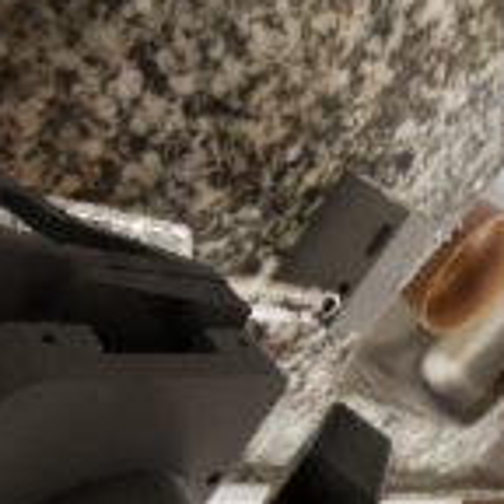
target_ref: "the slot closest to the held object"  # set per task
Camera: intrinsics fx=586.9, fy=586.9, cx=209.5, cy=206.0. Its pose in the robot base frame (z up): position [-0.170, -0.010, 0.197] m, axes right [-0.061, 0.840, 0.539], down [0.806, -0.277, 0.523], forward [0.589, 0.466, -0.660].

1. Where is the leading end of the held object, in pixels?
(337, 306)

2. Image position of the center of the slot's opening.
(336, 298)

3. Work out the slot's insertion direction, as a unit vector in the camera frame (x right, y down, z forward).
[0.68, 0.20, 0.71]

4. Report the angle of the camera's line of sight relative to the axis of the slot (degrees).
31

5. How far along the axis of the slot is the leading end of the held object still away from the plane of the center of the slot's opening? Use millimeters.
Hard to tell at this size: about 0 to 13 mm. A closer look would help.

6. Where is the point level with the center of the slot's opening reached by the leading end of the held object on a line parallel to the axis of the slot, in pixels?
(339, 307)

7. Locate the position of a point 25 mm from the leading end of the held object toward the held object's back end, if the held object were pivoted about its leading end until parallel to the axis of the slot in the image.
(312, 303)

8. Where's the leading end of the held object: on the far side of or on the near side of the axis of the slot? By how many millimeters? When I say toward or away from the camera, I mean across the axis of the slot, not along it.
Unclear from this view: probably between 8.0 mm to the near side and 2.0 mm to the far side. A closer look or another angle would help.

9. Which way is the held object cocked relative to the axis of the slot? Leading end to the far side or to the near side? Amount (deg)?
2° to the near side

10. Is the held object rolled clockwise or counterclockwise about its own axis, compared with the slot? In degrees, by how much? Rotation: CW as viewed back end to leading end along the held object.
Unclear from this view: somewhere between 24° clockwise and 4° counterclockwise. I'd look again from closer, or from another side.

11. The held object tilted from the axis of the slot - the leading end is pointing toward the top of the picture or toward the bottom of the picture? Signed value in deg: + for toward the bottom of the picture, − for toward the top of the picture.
-1

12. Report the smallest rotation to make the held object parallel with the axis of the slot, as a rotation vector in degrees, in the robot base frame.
[-1, 1, -2]

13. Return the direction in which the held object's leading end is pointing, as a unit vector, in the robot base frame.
[0.50, 0.86, 0.02]
